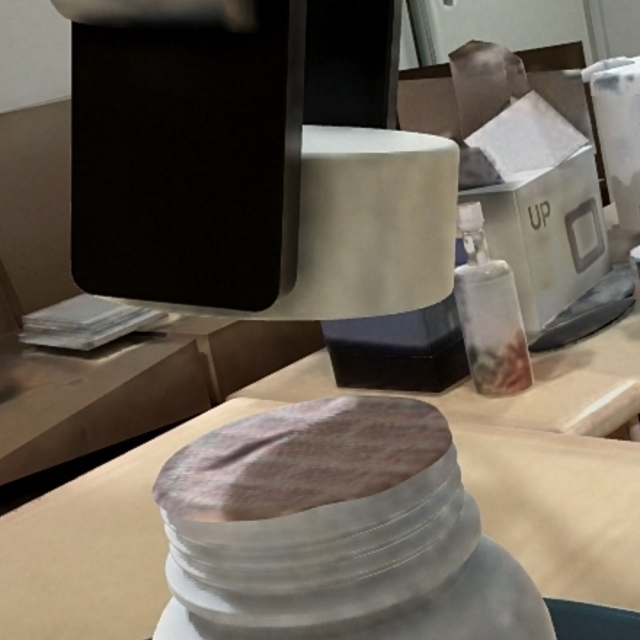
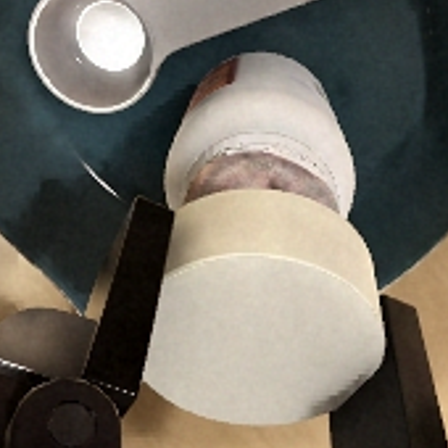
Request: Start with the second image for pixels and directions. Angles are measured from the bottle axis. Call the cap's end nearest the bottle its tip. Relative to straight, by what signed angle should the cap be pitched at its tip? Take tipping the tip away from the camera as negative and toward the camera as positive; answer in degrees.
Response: -14°
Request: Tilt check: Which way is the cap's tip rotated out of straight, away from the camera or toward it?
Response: The tip is rotated 14° toward the camera.
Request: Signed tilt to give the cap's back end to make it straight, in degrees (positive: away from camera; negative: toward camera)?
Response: -14°
